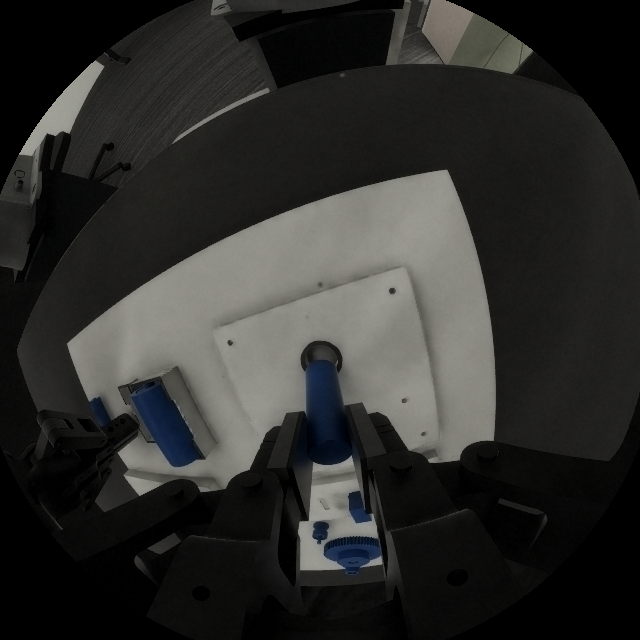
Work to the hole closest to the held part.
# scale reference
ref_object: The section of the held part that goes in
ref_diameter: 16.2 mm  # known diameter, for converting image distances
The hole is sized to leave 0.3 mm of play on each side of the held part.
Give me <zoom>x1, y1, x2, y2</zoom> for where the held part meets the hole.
<zoom>220, 310, 390, 480</zoom>
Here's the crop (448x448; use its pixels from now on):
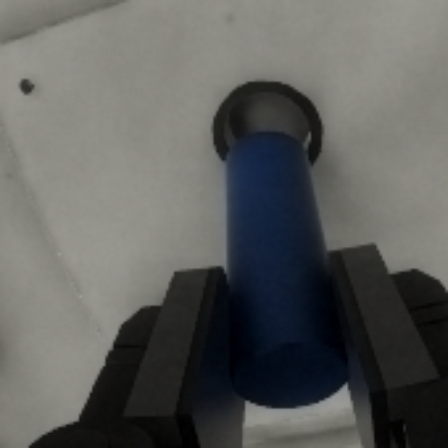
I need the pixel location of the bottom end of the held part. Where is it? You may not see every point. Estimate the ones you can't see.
[266, 164]
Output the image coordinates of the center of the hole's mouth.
[266, 133]
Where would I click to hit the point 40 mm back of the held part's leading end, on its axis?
[285, 327]
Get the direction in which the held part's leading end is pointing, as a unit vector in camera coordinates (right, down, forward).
[-0.06, -0.41, 0.91]
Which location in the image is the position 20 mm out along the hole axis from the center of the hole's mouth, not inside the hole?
[256, 175]
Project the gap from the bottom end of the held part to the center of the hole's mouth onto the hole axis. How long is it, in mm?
4 mm
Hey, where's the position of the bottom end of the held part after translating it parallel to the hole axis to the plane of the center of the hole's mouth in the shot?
[268, 155]
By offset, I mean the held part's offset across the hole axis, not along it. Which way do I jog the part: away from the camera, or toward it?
toward
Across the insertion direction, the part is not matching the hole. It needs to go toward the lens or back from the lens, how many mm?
Toward the lens, 4 mm.
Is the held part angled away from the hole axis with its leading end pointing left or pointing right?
left
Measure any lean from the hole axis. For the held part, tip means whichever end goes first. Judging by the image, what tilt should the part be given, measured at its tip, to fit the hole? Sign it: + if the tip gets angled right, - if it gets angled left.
11°
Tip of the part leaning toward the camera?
Yes
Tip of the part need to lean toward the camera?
No
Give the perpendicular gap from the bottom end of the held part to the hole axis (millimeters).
5 mm
